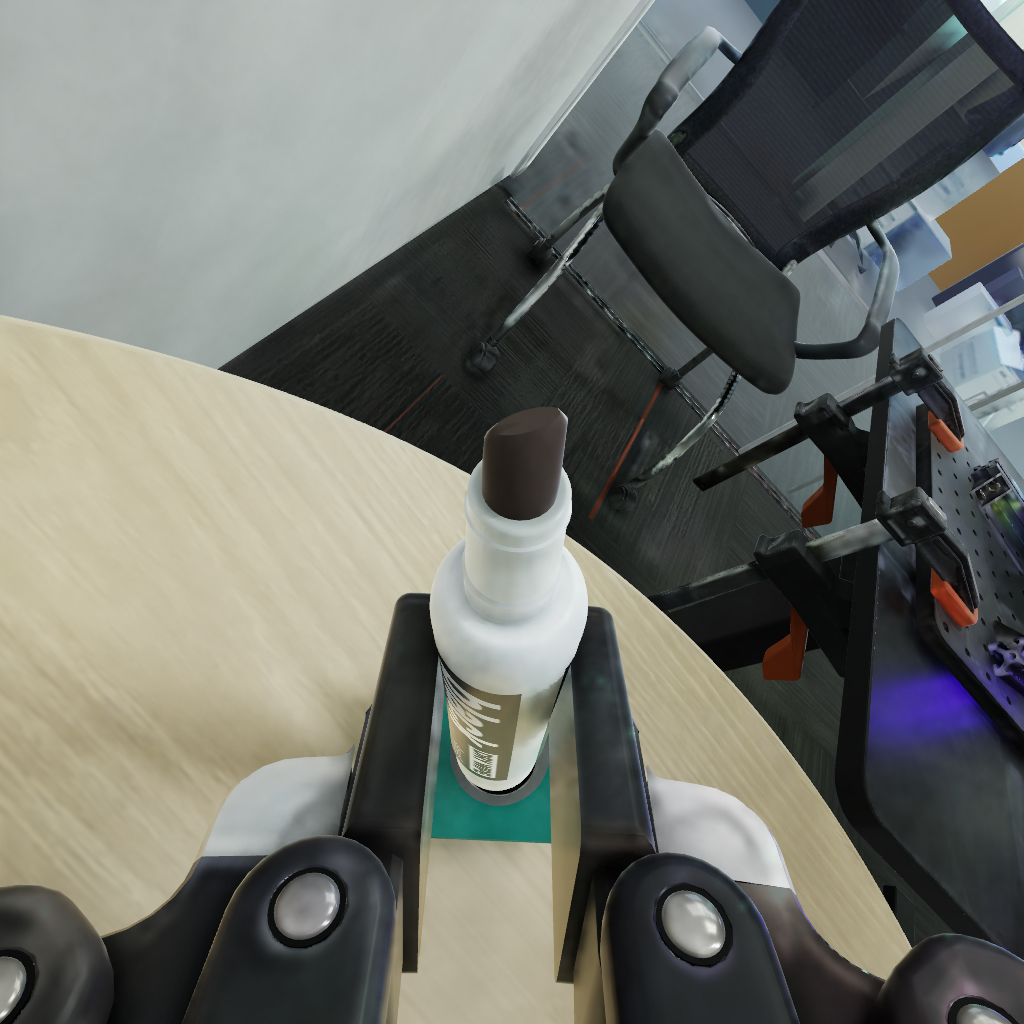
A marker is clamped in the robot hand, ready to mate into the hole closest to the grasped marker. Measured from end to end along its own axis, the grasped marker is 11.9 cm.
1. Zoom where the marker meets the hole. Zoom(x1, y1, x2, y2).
zoom(410, 670, 590, 850)
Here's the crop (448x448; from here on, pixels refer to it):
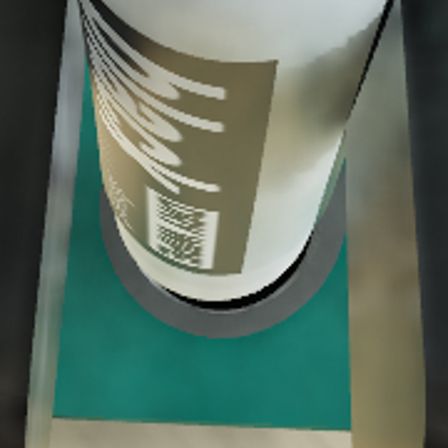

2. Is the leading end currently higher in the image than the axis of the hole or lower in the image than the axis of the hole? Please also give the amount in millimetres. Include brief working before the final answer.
Leading end at [215, 191], hole at [224, 202]
Gap along the axis ≈ 15.8 mm
Pushed straight in, it lands at [215, 200]
Its miss has a component of 1.9 px toward the top of the picture
Scale that way ≈ 10.63 px/mm
Offset = 1.9 / 10.63 = 0.2 mm
Answer: Higher, 0.2 mm

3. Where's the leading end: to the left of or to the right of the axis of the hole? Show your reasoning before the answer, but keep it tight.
Leading end at [215, 191], hole at [224, 202]
Gap along the axis ≈ 15.8 mm
Pushed straight in, it lands at [215, 200]
Its miss has a component of 8.7 px left
Scale that way ≈ 9.97 px/mm
Offset = 8.7 / 9.97 = 0.9 mm
Answer: Left

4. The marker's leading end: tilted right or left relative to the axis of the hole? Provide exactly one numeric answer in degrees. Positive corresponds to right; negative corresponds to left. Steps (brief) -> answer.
Leading end at [215, 191]
50 mm back along its center line: [230, 50]
If it were straight, that would be at [216, 148]
The difference has a component of 13.3 px right
At about 15.88 px/mm, that's 13.3 / 15.88 = 0.8 mm
Its tail end leans asin(0.8 / 50) = 1° that way, so its leading end points left
Answer: -1

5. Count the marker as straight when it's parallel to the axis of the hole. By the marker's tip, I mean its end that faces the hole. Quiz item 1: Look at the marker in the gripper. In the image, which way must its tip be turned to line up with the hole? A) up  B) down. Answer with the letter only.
A

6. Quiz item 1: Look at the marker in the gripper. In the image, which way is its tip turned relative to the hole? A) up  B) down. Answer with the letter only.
B
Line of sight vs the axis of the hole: 3 deg
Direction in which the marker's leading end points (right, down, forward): [-0.04, 0.50, 0.86]
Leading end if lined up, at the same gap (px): [225, 193]
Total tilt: 7 deg
